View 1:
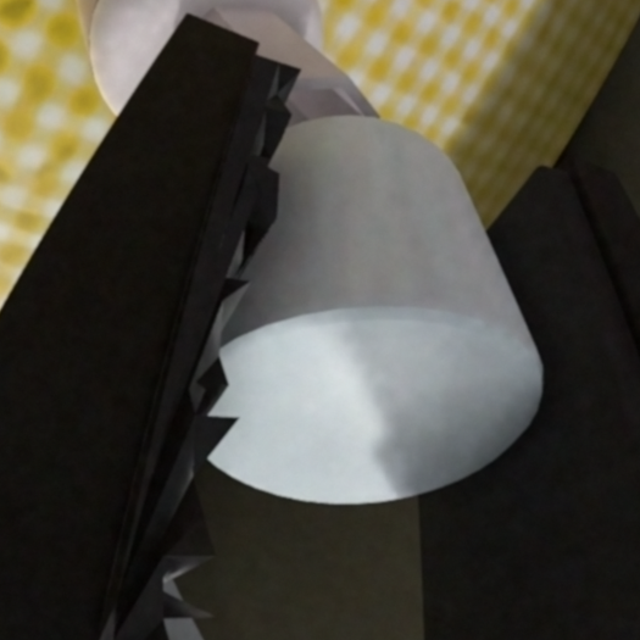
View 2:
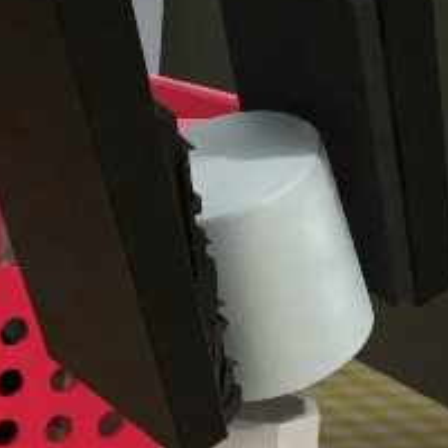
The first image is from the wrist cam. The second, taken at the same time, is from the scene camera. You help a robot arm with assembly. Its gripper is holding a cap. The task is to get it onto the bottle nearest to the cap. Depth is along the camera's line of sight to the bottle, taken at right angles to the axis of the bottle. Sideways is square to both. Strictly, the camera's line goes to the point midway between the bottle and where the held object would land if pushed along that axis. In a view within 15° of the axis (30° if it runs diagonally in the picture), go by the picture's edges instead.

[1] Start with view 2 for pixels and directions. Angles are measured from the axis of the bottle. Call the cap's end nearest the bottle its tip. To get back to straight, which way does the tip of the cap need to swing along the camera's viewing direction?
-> Toward the camera

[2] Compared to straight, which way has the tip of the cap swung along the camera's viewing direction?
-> Away from the camera

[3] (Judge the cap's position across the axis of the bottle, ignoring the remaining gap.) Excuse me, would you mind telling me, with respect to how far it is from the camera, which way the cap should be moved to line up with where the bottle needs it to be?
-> Farther from the camera

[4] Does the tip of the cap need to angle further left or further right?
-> Further left

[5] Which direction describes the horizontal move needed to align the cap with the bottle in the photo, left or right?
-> Left

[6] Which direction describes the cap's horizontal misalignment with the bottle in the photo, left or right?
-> Right

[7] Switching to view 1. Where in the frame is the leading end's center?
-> (345, 224)

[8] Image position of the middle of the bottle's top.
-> (301, 157)

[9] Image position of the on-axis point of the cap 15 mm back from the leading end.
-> (354, 325)

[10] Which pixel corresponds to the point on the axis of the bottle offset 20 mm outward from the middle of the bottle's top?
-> (406, 272)

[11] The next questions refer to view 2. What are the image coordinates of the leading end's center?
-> (273, 341)

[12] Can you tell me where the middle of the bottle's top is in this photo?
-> (241, 402)

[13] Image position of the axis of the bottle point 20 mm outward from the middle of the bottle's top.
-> (252, 246)

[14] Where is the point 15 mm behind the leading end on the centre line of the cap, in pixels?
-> (240, 240)

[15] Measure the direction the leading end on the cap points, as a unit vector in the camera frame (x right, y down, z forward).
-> [0.23, 0.80, 0.55]

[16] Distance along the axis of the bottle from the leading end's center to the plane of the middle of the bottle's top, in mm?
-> 8 mm

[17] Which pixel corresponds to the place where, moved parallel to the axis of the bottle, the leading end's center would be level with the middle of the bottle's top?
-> (268, 407)

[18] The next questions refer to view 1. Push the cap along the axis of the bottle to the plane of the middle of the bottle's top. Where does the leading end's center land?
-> (307, 180)

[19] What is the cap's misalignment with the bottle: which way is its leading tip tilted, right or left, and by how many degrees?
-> Right, 20 degrees

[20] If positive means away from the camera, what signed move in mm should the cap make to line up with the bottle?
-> -3 mm

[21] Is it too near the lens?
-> No
